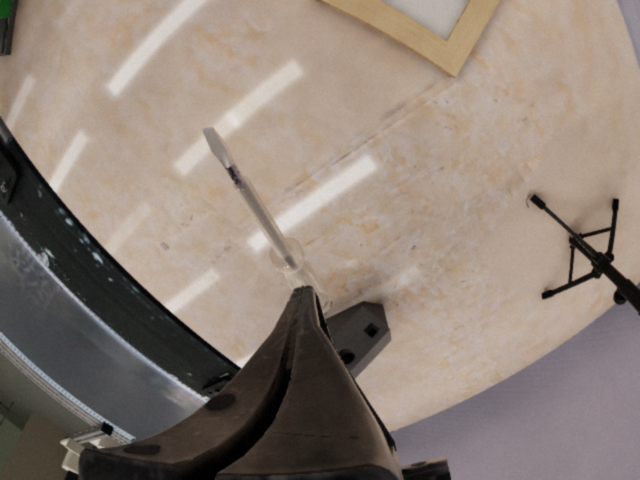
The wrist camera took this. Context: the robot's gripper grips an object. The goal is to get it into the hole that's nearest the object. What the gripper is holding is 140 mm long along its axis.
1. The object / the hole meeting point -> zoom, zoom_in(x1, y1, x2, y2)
zoom_in(260, 250, 400, 390)
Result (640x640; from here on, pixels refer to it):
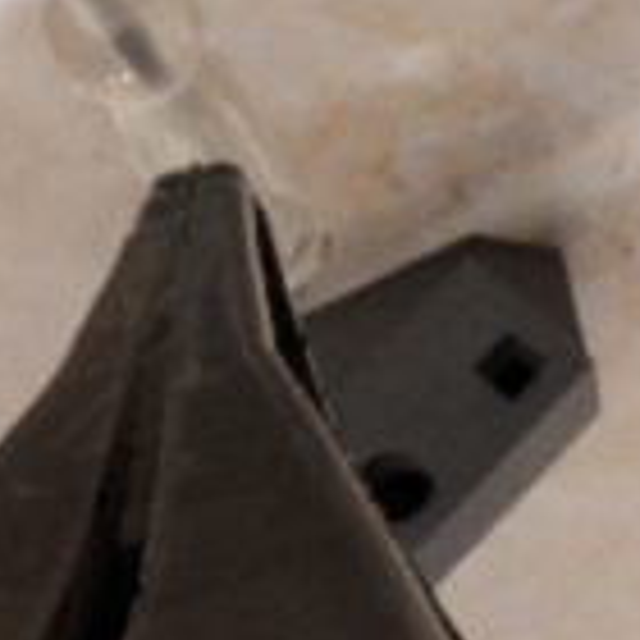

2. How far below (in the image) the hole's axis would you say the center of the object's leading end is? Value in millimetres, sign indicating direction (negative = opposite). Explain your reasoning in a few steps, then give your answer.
Leading end at x=278, y=257, hole at x=393, y=486
Gap along the axis ≈ 122.1 mm
Pushed straight in, it lands at x=415, y=469
Its miss has a component of 15.3 px up in the image
Scale that way ≈ 4.6 px/mm
Offset = 15.3 / 4.6 = 3.3 mm
Answer: -3.3

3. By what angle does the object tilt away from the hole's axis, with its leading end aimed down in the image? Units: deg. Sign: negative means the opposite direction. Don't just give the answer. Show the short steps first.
Leading end at x=278, y=257
50 mm back along its center line: x=183, y=116
If it were straight, that would be at x=164, y=77
The difference has a component of 39.4 px down in the image
At about 8.63 px/mm, that's 39.4 / 8.63 = 4.6 mm
Its tail end leans asin(4.6 / 50) = 5° that way, so its leading end points up in the image
Answer: -5

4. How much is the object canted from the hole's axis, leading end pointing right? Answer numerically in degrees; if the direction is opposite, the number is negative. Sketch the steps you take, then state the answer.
Leading end at x=278, y=257
50 mm back along its center line: x=183, y=116
If it were straight, that would be at x=164, y=77
The difference has a component of 20.4 px right
At about 9.45 px/mm, that's 20.4 / 9.45 = 2.2 mm
Its tail end leans asin(2.2 / 50) = 3° that way, so its leading end points left
Answer: -3

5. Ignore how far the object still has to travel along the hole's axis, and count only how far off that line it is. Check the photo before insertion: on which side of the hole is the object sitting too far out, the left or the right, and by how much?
The right, 4.8 mm

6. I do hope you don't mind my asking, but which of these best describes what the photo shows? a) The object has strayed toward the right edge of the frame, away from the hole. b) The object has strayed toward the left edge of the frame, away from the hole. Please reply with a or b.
a
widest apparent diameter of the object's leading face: 95 px
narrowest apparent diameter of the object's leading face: 89 px
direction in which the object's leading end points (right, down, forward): [0.19, 0.47, 0.86]
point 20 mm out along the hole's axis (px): x=376, y=464
